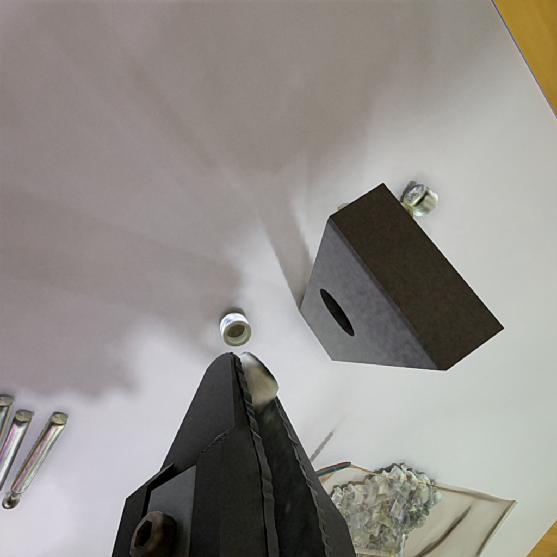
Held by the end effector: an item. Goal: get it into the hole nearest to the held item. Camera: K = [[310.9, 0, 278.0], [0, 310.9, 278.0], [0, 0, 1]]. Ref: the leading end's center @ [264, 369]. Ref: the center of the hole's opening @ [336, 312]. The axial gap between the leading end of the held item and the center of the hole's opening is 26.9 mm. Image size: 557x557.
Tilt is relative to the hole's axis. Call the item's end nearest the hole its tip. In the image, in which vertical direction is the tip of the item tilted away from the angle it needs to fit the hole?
Up
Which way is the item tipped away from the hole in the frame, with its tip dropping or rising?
rising
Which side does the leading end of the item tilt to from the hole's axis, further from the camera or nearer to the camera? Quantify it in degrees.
Further, 13.3 degrees
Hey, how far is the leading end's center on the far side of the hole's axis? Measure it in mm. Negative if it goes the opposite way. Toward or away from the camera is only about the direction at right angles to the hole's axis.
-6
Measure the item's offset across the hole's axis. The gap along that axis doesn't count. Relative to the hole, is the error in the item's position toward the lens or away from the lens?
Toward the lens
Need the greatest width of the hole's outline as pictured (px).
58 px
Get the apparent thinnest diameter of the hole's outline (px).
12 px
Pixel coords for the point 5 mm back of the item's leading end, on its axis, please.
[250, 381]
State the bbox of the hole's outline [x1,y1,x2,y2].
[319, 288, 354, 336]
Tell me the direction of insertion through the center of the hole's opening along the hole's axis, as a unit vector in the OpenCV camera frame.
[0.84, -0.53, 0.11]
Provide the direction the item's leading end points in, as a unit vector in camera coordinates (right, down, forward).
[0.73, -0.58, 0.36]
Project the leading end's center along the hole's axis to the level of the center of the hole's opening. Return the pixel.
[344, 315]
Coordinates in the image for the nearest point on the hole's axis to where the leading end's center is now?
[262, 362]
